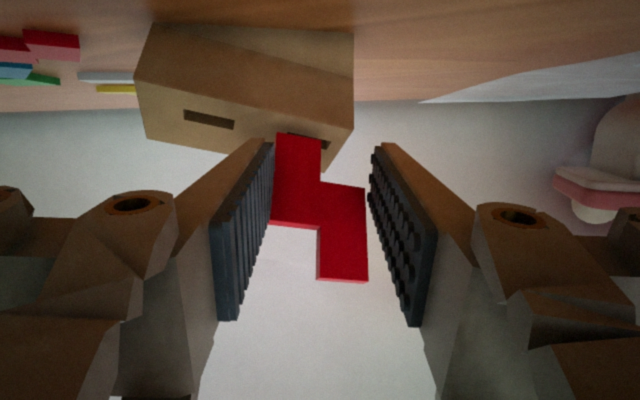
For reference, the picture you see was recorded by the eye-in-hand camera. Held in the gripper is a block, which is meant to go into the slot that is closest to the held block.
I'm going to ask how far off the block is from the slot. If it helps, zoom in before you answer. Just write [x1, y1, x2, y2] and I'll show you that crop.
[170, 90, 420, 340]
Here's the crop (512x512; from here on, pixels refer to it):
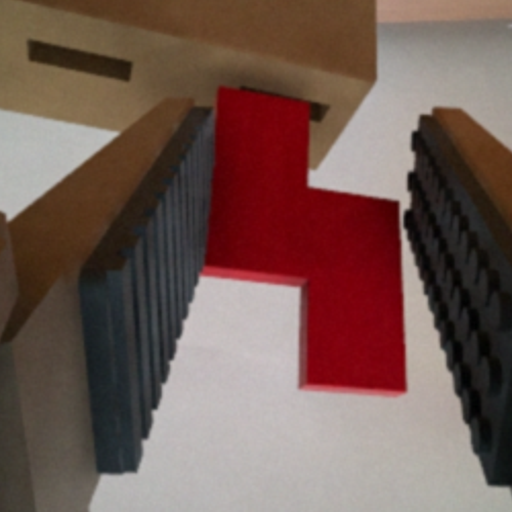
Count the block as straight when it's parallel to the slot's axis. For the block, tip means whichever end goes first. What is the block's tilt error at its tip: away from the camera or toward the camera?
The tip is off by 1.8° toward the camera.
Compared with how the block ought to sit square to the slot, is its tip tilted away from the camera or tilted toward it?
Toward it
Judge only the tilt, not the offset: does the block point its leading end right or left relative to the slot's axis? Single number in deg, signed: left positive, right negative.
1.0
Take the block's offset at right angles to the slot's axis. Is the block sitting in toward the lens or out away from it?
in
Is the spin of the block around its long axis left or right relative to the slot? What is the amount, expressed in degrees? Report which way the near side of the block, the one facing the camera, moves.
left, 0.7 degrees
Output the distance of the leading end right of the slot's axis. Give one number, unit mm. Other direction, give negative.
-3
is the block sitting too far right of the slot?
no
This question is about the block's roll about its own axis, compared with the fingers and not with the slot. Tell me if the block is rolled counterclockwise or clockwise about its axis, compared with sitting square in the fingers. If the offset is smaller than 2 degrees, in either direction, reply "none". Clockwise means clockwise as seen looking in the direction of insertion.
clockwise
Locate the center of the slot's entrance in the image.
(282, 104)
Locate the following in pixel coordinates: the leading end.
(262, 101)
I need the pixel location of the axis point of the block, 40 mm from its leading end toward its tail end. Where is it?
(249, 348)
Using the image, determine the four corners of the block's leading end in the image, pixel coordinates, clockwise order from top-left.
(218, 84), (310, 102), (302, 116), (213, 100)
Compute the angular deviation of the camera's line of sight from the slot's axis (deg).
54.6 degrees
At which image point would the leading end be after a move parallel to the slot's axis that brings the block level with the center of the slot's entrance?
(263, 82)
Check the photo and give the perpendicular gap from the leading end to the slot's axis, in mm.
7 mm
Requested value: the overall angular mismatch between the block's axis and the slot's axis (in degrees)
2.1 degrees
